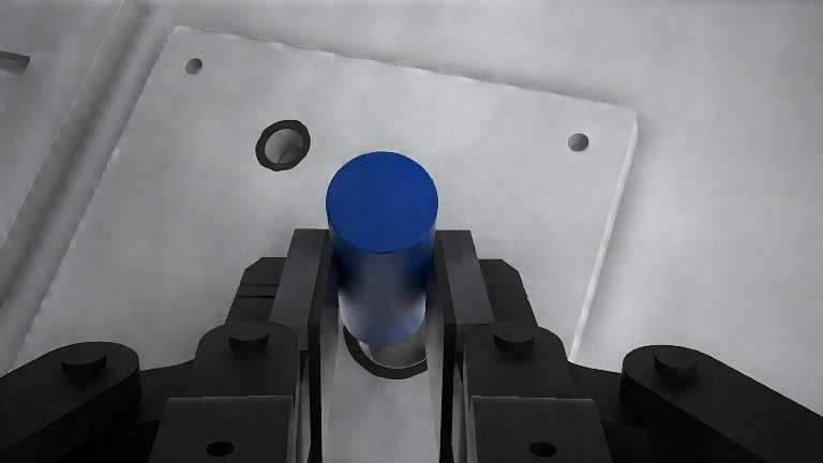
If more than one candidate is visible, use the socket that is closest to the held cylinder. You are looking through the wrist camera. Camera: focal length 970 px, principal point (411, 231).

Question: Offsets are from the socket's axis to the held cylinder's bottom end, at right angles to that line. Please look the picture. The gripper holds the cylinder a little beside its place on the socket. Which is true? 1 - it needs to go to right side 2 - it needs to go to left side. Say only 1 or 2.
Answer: 1
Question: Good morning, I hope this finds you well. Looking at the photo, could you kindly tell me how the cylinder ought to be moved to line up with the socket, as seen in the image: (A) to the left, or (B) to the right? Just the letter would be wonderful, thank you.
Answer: B
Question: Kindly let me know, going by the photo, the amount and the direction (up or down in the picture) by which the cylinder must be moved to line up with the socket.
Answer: Down, 2 mm
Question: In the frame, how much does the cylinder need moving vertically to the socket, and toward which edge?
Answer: 2 mm, toward the bottom edge
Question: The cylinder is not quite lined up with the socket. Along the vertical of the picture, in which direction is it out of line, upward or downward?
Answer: Upward
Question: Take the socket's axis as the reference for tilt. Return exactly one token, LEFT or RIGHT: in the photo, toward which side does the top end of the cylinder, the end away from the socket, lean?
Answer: RIGHT
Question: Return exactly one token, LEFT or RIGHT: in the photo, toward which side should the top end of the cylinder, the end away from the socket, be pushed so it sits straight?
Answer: LEFT
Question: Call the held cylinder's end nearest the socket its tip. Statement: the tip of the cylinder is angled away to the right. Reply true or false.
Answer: false
